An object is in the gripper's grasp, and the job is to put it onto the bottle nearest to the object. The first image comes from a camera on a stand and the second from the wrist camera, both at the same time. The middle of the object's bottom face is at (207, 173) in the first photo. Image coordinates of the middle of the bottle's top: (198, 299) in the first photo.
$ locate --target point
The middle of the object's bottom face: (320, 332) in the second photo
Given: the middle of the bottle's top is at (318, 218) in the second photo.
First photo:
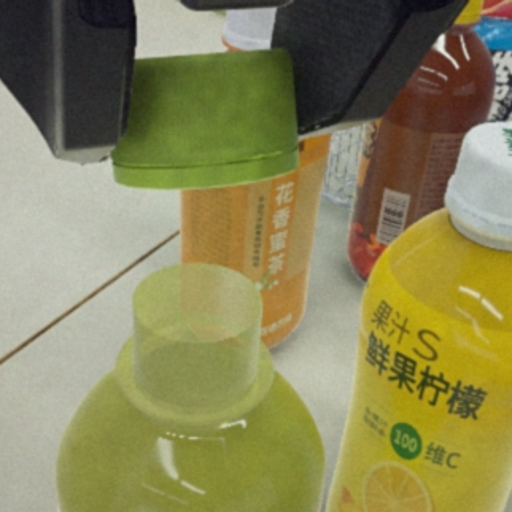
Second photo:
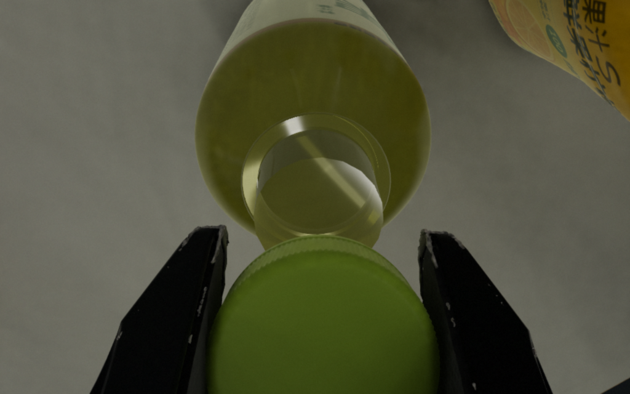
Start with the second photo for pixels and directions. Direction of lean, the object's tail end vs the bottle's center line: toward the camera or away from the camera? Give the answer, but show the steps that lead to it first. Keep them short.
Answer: If it were straight, the object would be seen about 36° from end-on
It's seen about 14° from end-on
Its tail end leans 36 - 14 = 22° toward the camera, so its leading end points away from the camera
Final answer: toward
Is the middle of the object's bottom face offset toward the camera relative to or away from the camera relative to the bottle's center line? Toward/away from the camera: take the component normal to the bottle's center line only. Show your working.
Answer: The second photo: leading end at (320, 332), bottle at (318, 218)
The first photo: leading end at (207, 173), bottle at (198, 299)
Let g be the gap along the axis, d the offset away from the second photo's camera, and s the offset to the right in the second photo
s ≈ -0.7 mm
In the second photo it looks 16.8 mm out along the axis: 0.44 g + 0.9 d + 0.01 s = 16.8
In the first photo it looks 20.1 mm out along the axis: 0.79 g - 0.58 d + 0.22 s = 20.1
Solving: g = 29.0 mm, d = 4.5 mm
Final answer: away
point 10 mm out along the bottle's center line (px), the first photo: (199, 255)
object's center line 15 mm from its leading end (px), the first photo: (198, 76)
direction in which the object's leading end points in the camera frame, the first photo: [0.07, 0.95, 0.29]
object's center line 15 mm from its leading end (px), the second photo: (322, 362)
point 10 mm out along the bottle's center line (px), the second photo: (320, 244)
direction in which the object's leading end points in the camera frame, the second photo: [-0.01, -0.04, 1.00]
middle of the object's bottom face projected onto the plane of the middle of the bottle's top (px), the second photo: (316, 240)
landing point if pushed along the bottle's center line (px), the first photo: (203, 315)
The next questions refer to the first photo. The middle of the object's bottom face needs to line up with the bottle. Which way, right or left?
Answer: left
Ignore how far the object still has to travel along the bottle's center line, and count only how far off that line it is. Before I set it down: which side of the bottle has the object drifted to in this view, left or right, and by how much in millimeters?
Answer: Right, 1.0 millimeters
